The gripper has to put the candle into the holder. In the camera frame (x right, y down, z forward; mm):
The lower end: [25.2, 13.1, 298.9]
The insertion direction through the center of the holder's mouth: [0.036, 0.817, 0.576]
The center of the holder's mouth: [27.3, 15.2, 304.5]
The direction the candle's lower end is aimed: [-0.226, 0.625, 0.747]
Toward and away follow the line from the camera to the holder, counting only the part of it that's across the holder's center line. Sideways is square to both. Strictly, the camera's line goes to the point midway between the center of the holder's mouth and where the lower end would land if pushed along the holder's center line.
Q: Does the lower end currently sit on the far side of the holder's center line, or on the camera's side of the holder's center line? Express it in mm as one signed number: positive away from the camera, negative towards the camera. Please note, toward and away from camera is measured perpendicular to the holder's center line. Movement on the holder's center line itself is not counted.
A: -3.5
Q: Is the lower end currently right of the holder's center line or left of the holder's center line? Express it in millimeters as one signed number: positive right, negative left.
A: -1.7
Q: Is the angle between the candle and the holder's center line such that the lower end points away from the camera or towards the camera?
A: away
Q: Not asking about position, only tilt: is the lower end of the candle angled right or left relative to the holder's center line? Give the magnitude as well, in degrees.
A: 16° left
